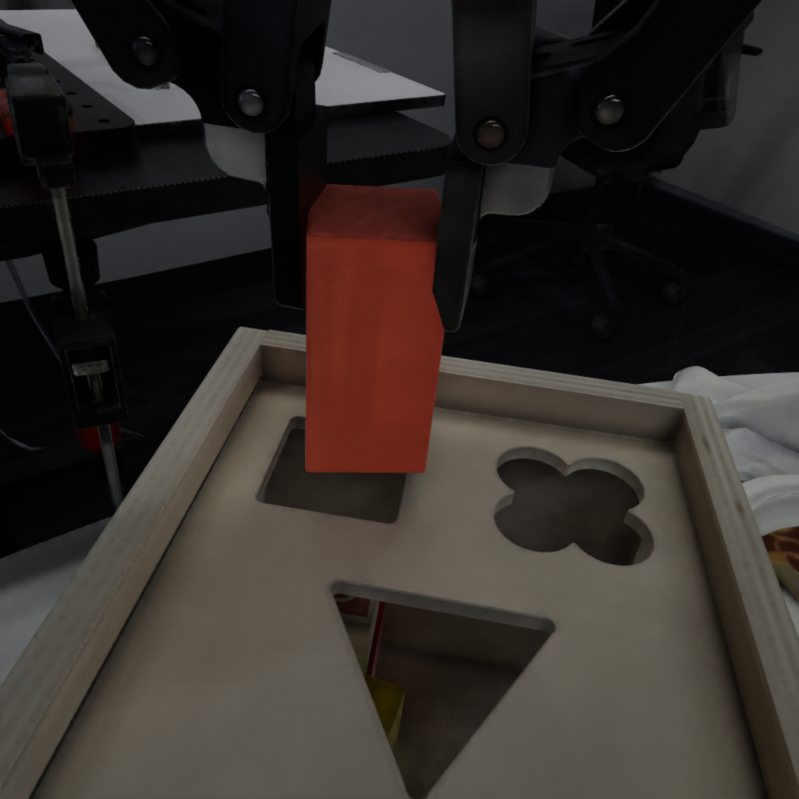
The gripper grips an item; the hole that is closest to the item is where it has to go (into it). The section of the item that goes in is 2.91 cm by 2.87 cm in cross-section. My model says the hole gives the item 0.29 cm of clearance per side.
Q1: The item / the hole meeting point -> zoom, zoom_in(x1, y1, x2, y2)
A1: zoom_in(130, 120, 580, 570)
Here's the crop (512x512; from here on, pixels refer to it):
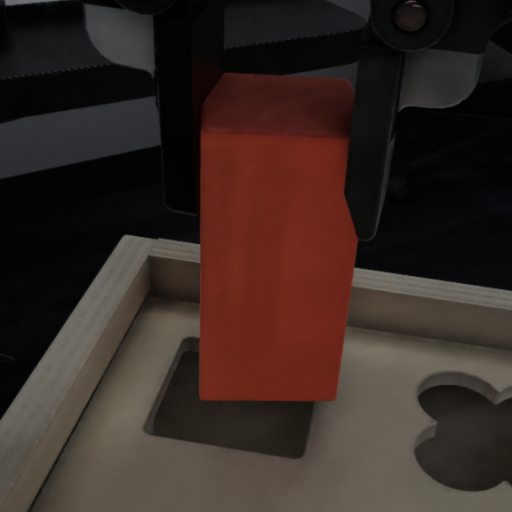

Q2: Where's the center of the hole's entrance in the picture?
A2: (238, 393)

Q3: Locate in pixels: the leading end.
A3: (265, 360)

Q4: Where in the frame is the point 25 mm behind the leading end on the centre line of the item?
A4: (270, 265)

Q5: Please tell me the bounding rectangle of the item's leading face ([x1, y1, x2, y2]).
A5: [199, 321, 336, 403]

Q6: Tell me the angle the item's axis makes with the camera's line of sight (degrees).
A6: 51.2

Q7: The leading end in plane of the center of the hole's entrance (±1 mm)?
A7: No

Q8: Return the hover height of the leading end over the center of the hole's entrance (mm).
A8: 8.7

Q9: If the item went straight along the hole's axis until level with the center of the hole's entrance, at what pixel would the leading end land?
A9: (262, 389)

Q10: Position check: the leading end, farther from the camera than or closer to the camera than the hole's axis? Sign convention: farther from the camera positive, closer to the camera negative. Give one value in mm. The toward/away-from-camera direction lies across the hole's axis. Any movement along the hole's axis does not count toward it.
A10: +1.7

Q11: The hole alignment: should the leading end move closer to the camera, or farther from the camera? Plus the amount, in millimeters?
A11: 1.7 mm closer

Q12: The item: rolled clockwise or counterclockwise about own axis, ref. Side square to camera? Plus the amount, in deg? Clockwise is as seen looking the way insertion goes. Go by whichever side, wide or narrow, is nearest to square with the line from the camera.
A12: 4.7 degrees counterclockwise

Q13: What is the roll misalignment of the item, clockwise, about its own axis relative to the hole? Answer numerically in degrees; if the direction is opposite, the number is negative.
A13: -13.1

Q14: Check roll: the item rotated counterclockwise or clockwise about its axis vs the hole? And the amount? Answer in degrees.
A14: 13.1 degrees counterclockwise

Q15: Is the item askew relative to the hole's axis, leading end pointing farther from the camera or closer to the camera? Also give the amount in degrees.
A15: 0.0 degrees

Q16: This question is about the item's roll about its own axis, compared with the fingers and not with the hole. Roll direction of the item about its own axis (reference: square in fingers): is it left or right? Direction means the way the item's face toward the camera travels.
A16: Right

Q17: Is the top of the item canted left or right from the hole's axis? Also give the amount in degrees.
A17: 0.9 degrees left
